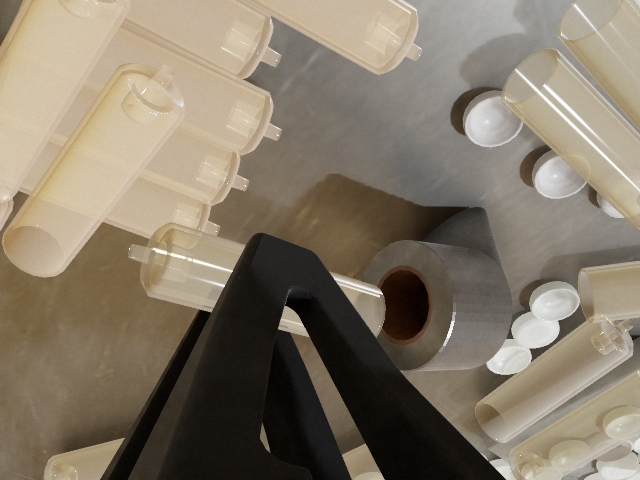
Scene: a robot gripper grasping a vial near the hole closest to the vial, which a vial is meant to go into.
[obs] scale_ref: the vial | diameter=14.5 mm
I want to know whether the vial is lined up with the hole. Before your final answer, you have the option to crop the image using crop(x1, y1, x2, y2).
crop(110, 110, 440, 440)
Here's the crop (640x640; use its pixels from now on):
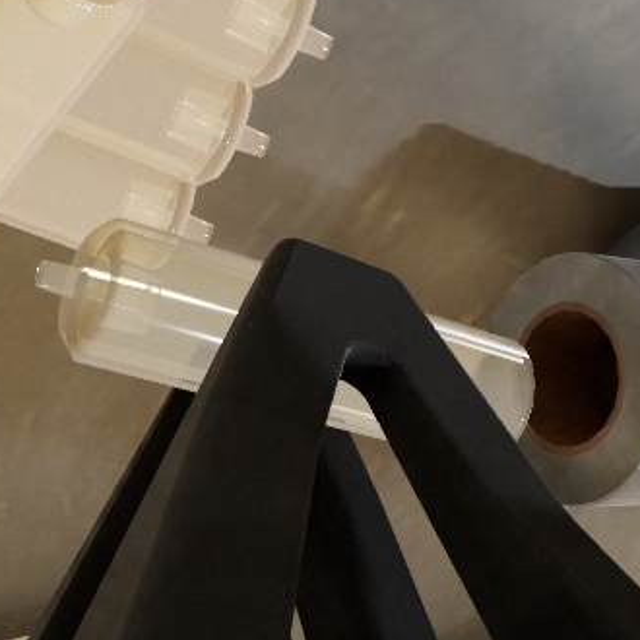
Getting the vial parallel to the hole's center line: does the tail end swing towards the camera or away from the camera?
towards
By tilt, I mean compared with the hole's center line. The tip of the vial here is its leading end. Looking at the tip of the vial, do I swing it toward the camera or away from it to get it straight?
Away
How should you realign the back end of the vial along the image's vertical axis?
Tilt it down
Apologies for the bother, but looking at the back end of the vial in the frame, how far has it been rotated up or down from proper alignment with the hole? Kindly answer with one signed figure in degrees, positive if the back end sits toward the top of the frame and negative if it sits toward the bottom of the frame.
+11°
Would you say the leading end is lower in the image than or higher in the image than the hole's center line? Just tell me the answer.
lower
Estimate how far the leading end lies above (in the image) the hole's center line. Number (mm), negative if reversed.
-3.0
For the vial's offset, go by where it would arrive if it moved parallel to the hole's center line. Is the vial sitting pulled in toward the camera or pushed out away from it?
Pushed out away from the camera, 7.3 mm.
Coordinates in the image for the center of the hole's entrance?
[566, 378]
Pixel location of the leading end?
[496, 402]
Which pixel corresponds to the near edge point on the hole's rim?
[619, 380]
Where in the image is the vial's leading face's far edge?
[460, 402]
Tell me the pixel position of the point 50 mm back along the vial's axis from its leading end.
[80, 284]
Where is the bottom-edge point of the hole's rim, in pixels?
[564, 447]
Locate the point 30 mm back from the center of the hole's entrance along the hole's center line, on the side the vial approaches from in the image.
[355, 367]
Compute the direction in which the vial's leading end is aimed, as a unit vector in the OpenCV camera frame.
[0.83, 0.28, 0.49]
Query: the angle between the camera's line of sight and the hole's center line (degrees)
42°
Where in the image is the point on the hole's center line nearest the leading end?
[545, 377]
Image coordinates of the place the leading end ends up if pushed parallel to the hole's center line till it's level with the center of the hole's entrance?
[517, 403]
